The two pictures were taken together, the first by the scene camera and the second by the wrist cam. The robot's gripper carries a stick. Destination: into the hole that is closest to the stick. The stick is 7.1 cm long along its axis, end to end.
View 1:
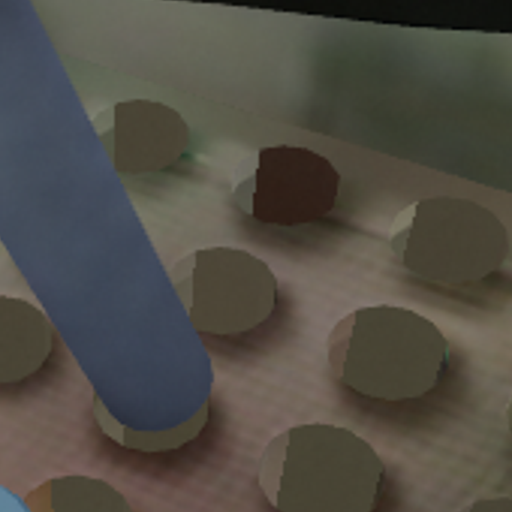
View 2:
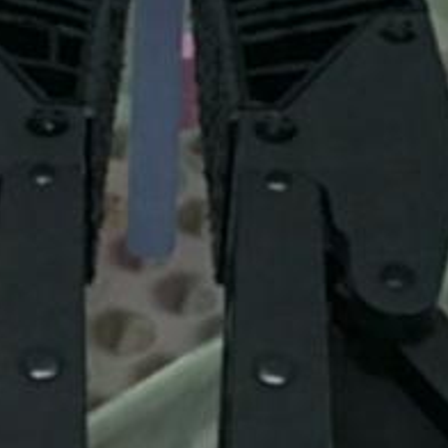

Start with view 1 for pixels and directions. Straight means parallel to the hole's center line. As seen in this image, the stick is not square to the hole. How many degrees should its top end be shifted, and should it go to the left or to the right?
15 degrees, to the right
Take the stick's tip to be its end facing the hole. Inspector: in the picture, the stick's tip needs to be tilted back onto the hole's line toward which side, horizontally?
Left
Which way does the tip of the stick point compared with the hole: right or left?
Right
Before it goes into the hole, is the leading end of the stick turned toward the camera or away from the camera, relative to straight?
away
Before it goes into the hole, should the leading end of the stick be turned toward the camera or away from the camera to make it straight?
toward
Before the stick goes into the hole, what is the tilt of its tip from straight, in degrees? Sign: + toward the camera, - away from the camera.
-7°
